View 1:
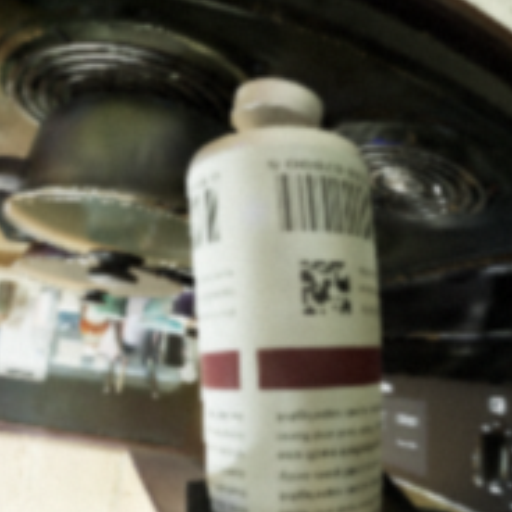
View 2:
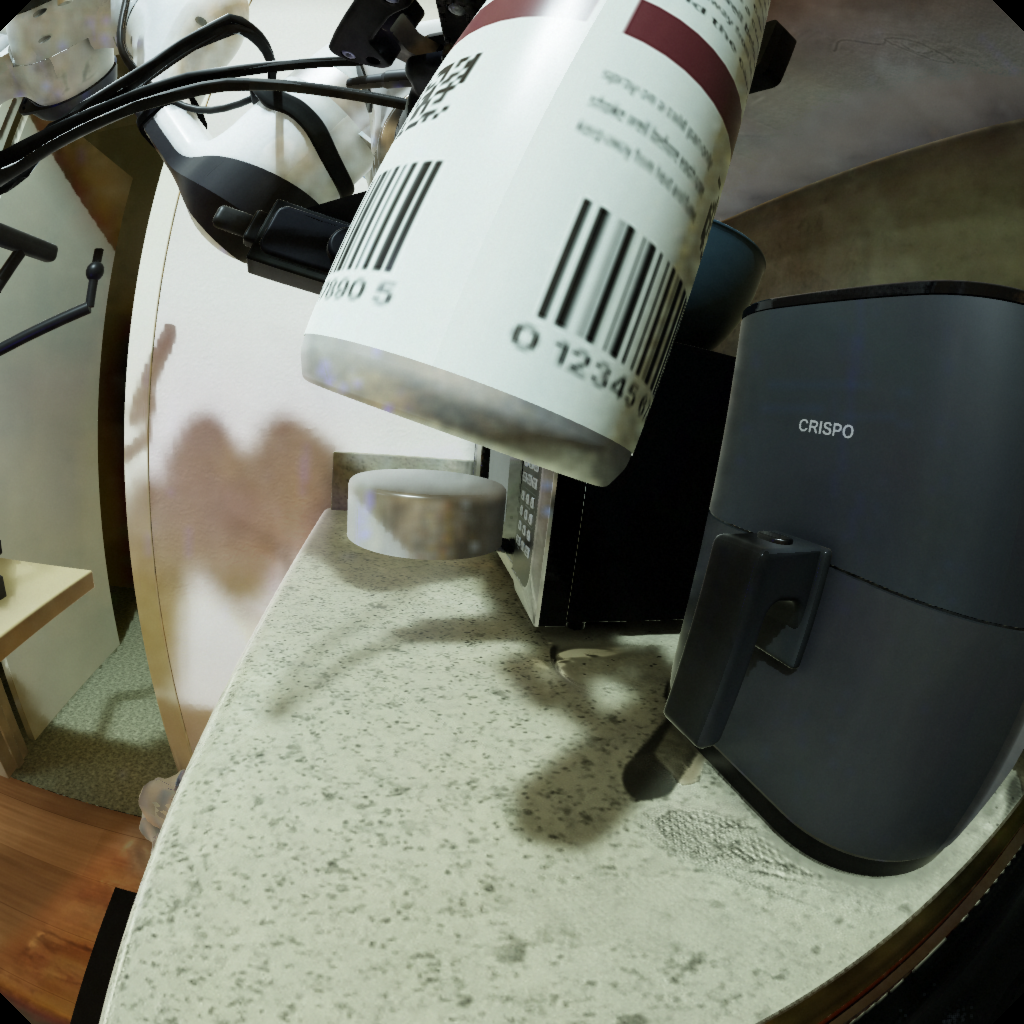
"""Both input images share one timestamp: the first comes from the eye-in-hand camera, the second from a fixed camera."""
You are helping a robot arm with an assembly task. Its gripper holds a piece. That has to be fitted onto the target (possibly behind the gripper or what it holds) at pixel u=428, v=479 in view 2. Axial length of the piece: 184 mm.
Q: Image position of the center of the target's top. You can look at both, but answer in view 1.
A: (274, 127)

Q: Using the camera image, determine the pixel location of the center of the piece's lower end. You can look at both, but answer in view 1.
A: (275, 158)

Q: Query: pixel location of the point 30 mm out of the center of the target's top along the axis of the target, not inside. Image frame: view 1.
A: (257, 215)

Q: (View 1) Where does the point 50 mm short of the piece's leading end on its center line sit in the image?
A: (288, 318)

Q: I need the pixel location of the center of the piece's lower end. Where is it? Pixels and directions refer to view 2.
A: (455, 430)

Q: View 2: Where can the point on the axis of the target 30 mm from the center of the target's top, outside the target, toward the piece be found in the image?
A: (446, 296)

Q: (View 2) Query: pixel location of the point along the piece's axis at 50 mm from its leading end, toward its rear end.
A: (564, 162)

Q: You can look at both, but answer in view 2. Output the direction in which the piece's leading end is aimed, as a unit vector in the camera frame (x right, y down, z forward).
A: [-0.35, 0.93, 0.14]

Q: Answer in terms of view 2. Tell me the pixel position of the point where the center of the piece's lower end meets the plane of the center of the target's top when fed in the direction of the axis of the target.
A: (450, 484)

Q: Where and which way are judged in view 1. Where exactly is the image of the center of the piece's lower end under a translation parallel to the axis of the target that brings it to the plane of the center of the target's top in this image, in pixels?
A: (280, 135)

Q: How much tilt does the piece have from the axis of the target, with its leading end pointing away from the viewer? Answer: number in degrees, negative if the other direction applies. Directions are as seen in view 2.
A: -1

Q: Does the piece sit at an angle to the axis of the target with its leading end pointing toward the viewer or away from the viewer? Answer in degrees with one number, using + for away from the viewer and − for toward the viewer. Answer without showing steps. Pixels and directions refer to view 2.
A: -1

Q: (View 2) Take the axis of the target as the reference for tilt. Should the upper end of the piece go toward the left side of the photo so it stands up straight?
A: Yes

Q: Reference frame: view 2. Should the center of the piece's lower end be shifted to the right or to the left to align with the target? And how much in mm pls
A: left, 4 mm

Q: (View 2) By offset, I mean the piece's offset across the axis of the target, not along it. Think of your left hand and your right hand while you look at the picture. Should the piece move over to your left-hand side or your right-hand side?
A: It should move over to the left-hand side.

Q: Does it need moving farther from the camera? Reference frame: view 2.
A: Yes.

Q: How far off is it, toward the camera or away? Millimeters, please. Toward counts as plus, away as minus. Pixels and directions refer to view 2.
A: +3 mm

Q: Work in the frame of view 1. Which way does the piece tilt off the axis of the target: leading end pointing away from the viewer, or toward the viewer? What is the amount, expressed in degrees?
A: toward, 4 deg

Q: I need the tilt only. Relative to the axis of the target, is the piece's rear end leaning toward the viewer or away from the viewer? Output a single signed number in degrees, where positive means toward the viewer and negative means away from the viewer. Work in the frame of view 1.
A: -4

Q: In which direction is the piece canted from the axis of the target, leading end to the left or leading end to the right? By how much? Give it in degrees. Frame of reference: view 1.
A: left, 14 deg

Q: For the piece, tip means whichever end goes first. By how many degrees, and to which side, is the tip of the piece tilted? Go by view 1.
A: 14° to the left
